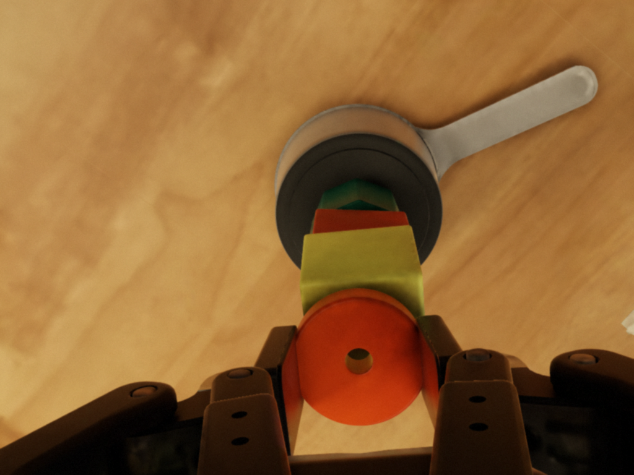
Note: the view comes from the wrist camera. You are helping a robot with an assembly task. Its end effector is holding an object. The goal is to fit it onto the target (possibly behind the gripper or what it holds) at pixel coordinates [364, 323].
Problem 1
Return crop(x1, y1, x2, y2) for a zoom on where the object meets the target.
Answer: crop(220, 230, 450, 460)
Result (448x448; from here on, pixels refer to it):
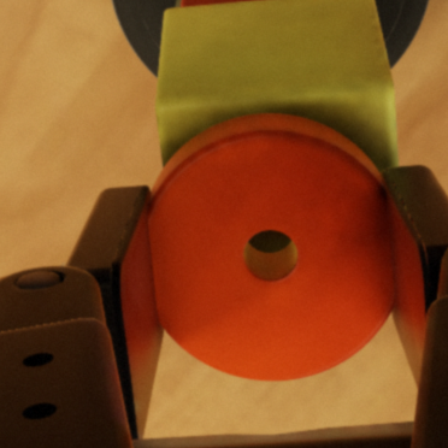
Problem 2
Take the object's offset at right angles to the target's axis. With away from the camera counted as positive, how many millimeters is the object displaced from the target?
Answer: 6.5 mm
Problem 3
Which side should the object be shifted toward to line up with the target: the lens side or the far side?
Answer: the lens side
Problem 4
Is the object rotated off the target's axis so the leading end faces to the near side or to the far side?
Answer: far side
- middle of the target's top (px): [281, 181]
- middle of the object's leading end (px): [269, 232]
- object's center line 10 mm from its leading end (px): [271, 260]
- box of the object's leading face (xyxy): [144, 110, 396, 349]
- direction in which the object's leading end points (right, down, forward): [0.05, -0.19, 0.98]
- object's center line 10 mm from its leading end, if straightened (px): [271, 268]
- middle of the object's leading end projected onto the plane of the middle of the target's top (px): [269, 222]
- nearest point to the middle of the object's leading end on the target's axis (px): [282, 191]
